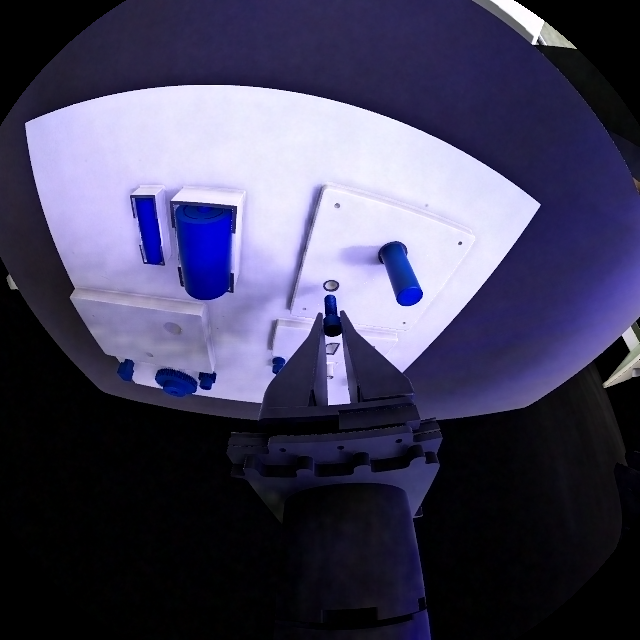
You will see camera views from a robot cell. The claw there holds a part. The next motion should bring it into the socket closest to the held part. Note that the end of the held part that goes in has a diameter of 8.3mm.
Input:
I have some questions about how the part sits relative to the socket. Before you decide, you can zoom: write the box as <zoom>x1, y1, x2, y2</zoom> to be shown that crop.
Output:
<zoom>270, 250, 370, 350</zoom>
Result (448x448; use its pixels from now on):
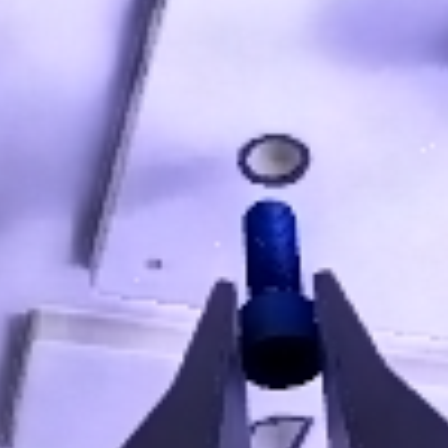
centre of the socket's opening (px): (274, 161)
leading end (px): (269, 217)
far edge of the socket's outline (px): (276, 180)
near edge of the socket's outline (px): (272, 140)
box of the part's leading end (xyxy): [242, 198, 295, 235]
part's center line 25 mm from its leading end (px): (282, 345)
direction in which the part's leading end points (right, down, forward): [-0.05, -0.77, 0.64]
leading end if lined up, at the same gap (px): (279, 215)
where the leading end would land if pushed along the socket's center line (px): (264, 163)
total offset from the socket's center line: 2 mm
